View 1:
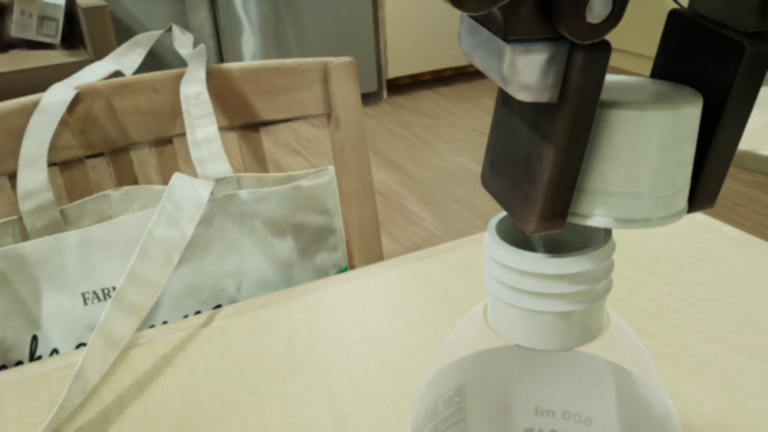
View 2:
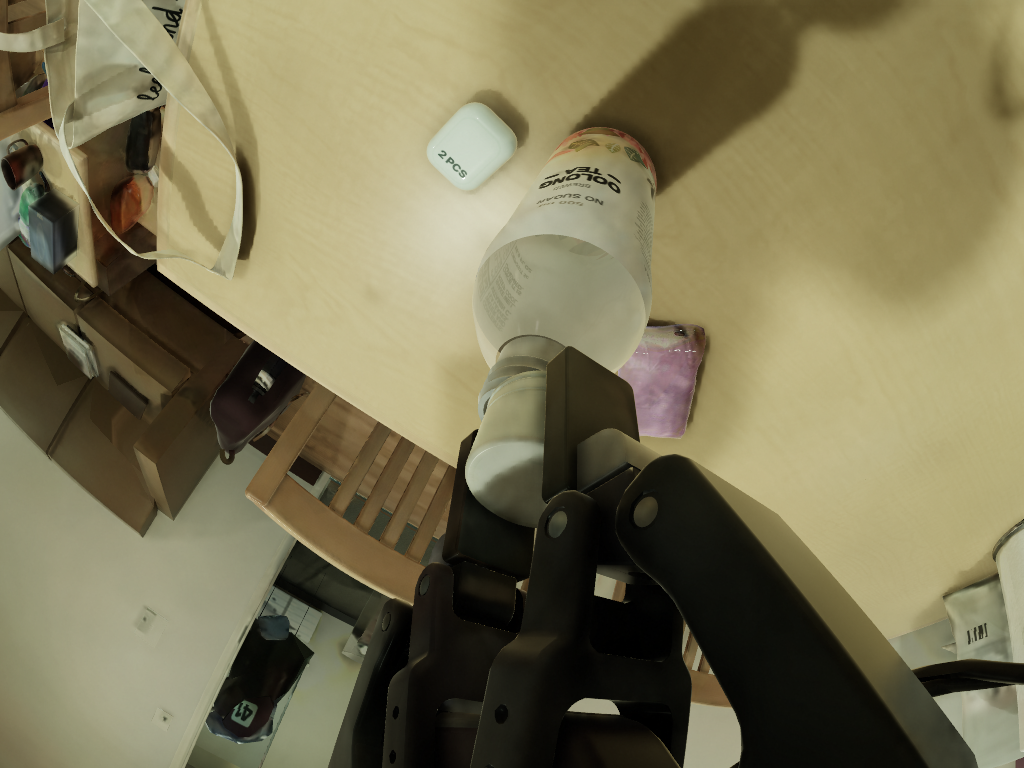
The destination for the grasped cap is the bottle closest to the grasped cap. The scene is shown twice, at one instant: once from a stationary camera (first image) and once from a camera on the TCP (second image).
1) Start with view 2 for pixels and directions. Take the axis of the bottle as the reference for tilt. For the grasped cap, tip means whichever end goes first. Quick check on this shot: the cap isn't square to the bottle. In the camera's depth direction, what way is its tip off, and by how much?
Away from the camera, 6°

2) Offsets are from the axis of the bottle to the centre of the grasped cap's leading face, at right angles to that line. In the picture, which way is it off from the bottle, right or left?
right

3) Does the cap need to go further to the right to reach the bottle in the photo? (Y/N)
N

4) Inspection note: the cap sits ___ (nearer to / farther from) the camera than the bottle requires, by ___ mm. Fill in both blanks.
Nearer to, 8.6 mm

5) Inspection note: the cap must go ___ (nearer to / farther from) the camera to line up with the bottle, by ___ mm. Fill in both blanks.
Farther from, 8.6 mm

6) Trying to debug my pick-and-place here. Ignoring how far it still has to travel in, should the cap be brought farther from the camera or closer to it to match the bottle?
Farther
